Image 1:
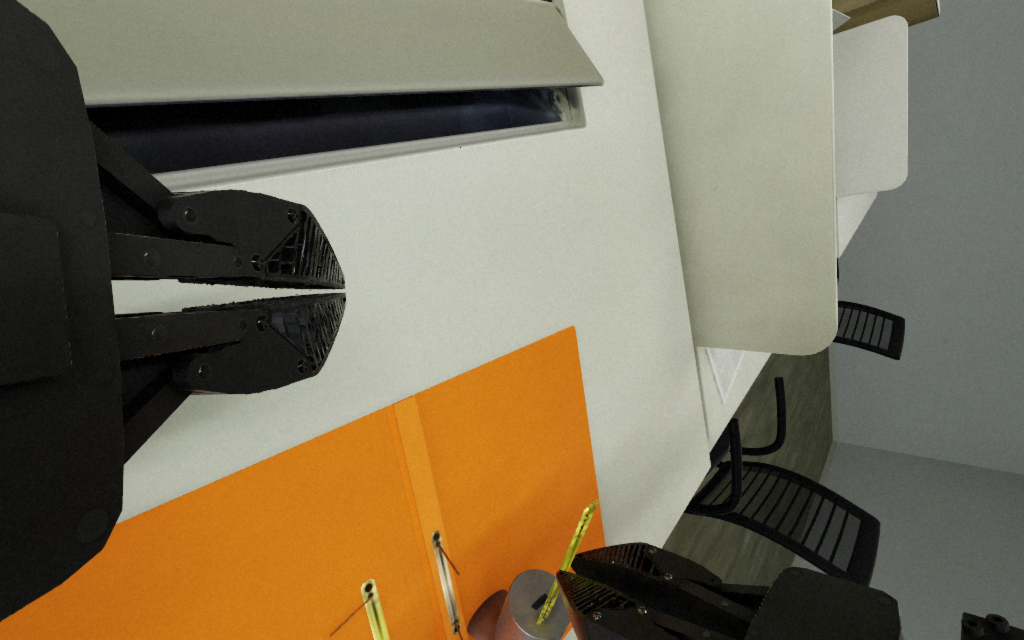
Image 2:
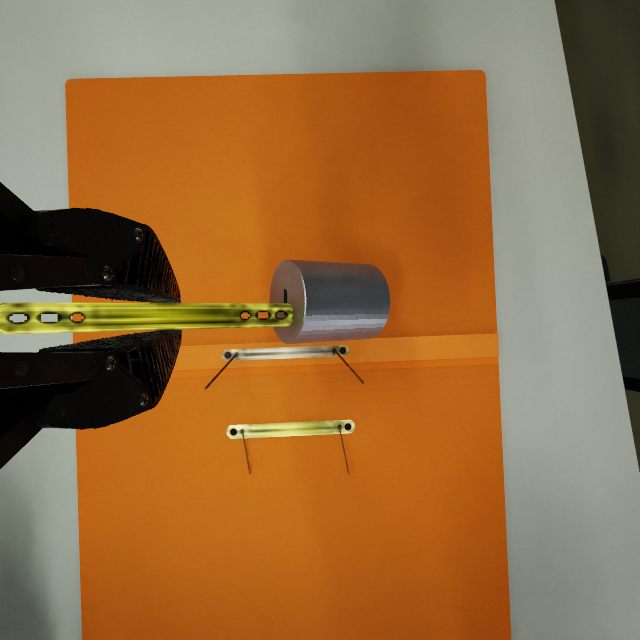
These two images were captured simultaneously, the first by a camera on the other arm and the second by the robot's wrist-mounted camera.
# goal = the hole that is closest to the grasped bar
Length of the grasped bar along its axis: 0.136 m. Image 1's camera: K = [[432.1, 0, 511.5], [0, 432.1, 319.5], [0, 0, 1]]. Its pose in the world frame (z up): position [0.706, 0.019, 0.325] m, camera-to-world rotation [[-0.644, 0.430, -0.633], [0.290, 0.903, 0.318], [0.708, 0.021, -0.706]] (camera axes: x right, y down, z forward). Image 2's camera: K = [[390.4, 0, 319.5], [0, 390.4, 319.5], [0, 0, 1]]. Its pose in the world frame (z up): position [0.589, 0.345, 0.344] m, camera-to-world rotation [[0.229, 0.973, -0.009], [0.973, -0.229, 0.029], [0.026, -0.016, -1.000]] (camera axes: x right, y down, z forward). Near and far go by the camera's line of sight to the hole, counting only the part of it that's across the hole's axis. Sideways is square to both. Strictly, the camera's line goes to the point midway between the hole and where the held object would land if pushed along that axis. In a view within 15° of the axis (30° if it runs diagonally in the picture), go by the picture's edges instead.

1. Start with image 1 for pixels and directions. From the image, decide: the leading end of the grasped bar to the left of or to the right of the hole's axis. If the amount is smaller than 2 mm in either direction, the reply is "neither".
right
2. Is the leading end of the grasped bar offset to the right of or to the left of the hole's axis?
right
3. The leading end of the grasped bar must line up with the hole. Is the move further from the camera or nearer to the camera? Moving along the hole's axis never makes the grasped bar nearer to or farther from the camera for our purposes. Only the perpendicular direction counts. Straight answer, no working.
further
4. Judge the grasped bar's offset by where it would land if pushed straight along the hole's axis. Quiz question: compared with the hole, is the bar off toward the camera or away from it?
Toward it
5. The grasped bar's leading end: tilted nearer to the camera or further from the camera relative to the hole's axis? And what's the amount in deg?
1.0 degrees nearer
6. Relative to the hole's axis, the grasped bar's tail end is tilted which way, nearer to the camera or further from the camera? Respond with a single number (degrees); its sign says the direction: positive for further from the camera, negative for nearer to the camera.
1.0
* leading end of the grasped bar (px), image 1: [542, 619]
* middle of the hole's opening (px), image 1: [540, 601]
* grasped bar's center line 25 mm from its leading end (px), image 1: [550, 602]
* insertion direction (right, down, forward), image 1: [-0.20, 0.84, 0.50]
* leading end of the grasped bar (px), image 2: [292, 315]
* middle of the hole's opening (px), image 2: [285, 302]
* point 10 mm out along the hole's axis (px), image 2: [270, 302]
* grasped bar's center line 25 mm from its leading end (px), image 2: [251, 315]
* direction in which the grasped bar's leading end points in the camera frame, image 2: [0.88, -0.02, 0.48]
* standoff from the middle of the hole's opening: 0.6 mm
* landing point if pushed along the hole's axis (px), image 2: [293, 314]
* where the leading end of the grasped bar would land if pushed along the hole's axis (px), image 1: [542, 620]
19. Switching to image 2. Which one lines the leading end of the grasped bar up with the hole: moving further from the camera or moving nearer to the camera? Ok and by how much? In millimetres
10.4 mm further
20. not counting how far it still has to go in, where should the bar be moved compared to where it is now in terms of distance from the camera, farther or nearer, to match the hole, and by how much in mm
farther, 10.4 mm
